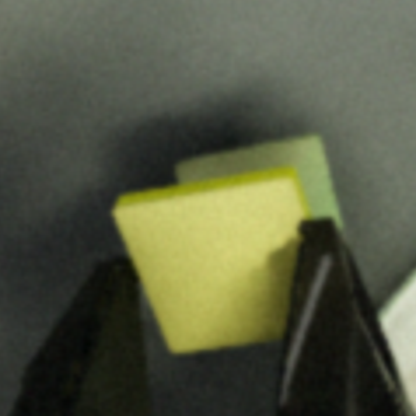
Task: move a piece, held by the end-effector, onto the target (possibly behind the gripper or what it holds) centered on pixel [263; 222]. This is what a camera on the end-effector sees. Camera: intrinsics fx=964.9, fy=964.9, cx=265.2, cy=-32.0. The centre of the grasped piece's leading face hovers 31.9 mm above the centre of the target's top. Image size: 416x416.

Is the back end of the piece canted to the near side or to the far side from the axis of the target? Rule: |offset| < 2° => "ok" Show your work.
Leading end at (232, 256)
10 mm back along its center line: (219, 304)
If it were straight, that would be at (222, 285)
The difference has a component of 21.1 px to the far side
At about 7.08 px/mm, that's 21.1 / 7.08 = 3.0 mm
Its back end leans asin(3.0 / 10) = 17° that way, so its leading end points to the near side
Answer: Far side

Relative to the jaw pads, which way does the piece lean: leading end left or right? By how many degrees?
Unclear from this view: probably between 24° left and 15° right. I'd look again from closer, or from another side.

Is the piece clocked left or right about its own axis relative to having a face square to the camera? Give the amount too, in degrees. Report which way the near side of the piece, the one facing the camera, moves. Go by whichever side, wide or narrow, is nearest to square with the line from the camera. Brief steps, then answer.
Across its leading end, its midline runs from (147, 269) to (320, 242)
Square to the camera, that would run from (143, 232) to (321, 280)
So it's rolled about 29° left
Answer: 29° left

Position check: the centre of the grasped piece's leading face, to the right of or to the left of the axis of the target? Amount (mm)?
3.2 mm left

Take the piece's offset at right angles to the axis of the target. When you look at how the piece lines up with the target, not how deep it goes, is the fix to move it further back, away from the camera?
Yes

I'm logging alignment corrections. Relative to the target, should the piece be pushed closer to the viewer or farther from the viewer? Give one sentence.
It should be pushed farther from the viewer.

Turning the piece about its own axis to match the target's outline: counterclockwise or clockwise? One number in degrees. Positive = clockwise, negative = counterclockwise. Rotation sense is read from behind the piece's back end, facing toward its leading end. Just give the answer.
1
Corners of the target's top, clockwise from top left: (172, 166), (319, 135), (354, 280), (208, 308)
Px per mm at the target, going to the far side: 5.4
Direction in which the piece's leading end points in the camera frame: [0.14, -0.38, 0.91]
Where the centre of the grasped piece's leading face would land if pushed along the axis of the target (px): (255, 186)
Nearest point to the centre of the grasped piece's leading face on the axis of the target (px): (242, 300)
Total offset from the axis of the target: 6.7 mm
